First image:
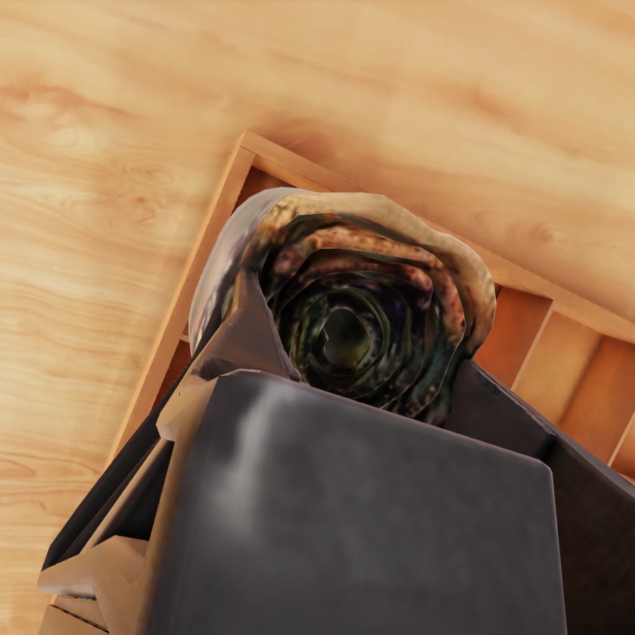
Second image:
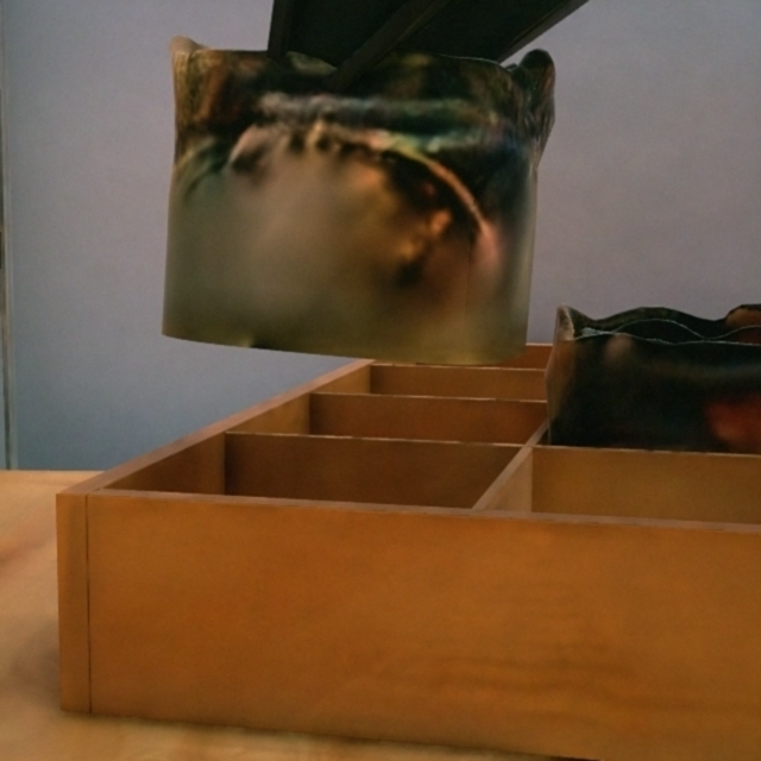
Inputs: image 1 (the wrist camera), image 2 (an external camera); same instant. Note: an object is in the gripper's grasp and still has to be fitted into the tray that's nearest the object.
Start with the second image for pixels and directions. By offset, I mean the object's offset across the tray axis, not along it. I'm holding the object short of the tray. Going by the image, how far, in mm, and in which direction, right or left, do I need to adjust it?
5 mm, left
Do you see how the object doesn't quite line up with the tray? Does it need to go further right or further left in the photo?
It needs to go further left.
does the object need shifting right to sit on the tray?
no
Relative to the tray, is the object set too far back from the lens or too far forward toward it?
Too far forward toward the lens, 7 mm.
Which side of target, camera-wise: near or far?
Near.
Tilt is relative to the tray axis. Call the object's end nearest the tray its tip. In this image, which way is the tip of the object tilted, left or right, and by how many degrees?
Left, 3.5 degrees
